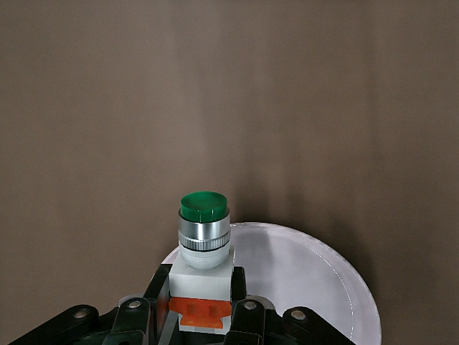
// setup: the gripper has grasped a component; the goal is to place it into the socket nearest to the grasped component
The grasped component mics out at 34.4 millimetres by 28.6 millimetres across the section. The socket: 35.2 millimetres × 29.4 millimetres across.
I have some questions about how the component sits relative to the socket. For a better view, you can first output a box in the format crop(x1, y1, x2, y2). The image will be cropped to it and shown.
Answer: crop(100, 125, 320, 345)
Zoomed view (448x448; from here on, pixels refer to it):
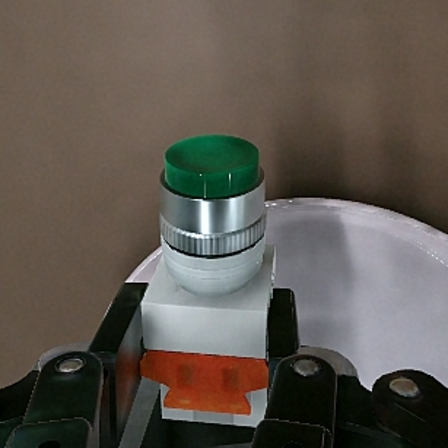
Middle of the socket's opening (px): [203, 411]
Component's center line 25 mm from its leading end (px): [215, 339]
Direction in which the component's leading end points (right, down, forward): [-0.01, 0.94, 0.33]
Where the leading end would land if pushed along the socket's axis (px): [222, 441]

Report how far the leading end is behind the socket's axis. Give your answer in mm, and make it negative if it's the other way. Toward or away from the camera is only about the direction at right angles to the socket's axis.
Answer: -14.7

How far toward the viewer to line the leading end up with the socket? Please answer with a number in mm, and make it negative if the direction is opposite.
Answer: -14.7

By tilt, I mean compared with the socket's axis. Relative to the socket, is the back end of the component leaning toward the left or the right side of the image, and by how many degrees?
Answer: Toward the right side, 7.3 degrees

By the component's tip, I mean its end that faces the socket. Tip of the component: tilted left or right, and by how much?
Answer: Left by 7.3°

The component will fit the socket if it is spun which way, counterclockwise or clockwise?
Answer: counterclockwise

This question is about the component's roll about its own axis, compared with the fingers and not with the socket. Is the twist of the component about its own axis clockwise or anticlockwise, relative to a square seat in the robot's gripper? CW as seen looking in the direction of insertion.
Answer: Clockwise

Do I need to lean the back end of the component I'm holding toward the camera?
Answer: No.

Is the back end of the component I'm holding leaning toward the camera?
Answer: Yes.
